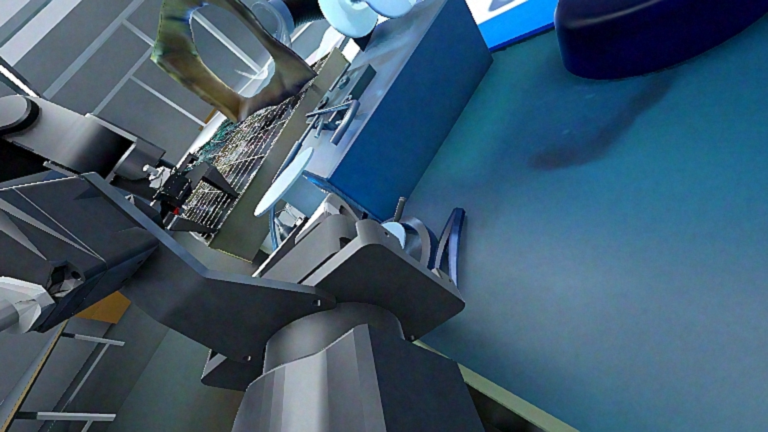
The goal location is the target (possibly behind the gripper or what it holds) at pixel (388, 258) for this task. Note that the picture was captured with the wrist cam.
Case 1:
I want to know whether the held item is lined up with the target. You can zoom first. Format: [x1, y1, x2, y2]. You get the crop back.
[210, 90, 460, 340]
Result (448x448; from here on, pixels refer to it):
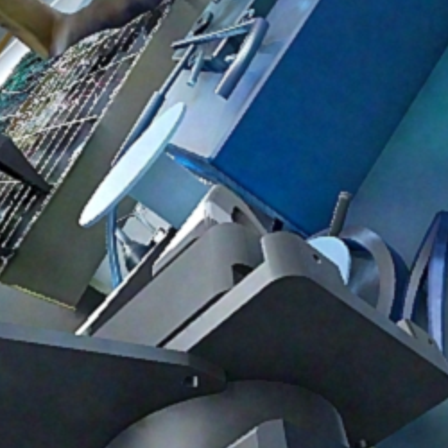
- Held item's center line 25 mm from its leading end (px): (260, 258)
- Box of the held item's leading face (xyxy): [256, 238, 350, 348]
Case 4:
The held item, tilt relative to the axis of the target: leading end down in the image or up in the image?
Down
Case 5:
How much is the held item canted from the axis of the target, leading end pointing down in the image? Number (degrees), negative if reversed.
+5
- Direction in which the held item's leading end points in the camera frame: [0.67, 0.58, 0.46]
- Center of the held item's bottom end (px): (300, 290)
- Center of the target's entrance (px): (319, 302)
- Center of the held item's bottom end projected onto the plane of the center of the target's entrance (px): (311, 297)
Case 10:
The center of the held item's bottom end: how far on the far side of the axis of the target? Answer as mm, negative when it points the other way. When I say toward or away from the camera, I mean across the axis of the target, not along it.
+5.8
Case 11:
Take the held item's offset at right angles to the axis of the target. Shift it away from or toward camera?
Toward
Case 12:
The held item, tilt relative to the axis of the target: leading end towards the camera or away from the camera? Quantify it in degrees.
9° towards
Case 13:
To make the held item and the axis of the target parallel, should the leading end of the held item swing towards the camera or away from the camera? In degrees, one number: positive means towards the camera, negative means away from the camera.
-9
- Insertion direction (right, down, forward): [0.63, 0.48, 0.61]
